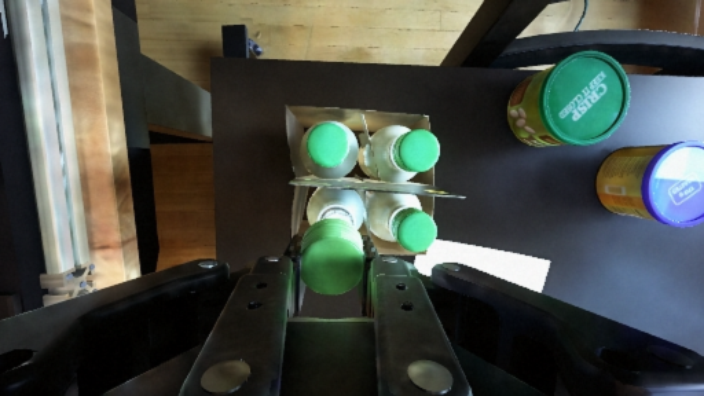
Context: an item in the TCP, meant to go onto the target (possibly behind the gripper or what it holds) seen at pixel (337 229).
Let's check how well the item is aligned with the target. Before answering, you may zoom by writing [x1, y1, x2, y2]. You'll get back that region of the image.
[250, 170, 390, 310]
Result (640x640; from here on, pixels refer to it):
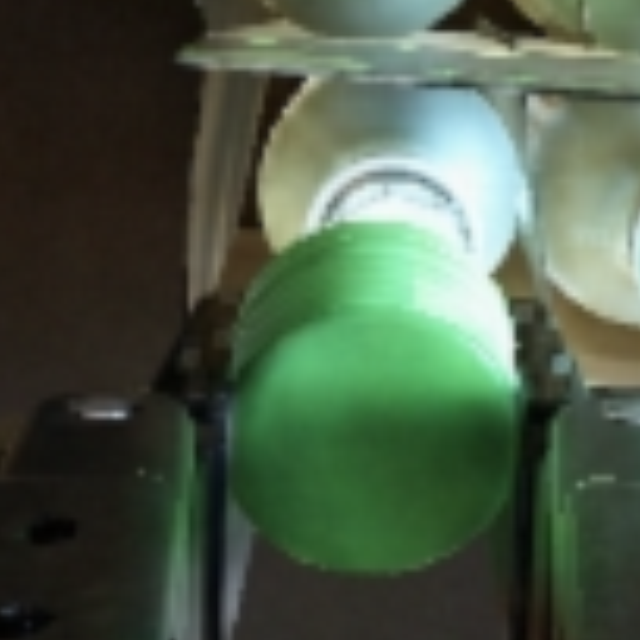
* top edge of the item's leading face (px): (372, 217)
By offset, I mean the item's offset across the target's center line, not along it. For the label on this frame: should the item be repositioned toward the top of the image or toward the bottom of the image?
Bottom
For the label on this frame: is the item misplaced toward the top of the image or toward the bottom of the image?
Top
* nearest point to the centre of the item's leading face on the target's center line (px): (404, 399)
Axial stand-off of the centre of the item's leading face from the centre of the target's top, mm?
Unclear from nearly end-on: roughly 40 to 59 mm. A look from the side would settle it.
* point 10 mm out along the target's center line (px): (397, 291)
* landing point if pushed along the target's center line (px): (374, 237)
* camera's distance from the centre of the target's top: 18.1 cm
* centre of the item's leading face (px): (374, 348)
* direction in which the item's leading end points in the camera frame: [-0.05, -0.31, 0.95]
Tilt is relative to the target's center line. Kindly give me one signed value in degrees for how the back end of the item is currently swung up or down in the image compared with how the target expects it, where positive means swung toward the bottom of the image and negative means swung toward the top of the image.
+12°
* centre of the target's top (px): (395, 273)
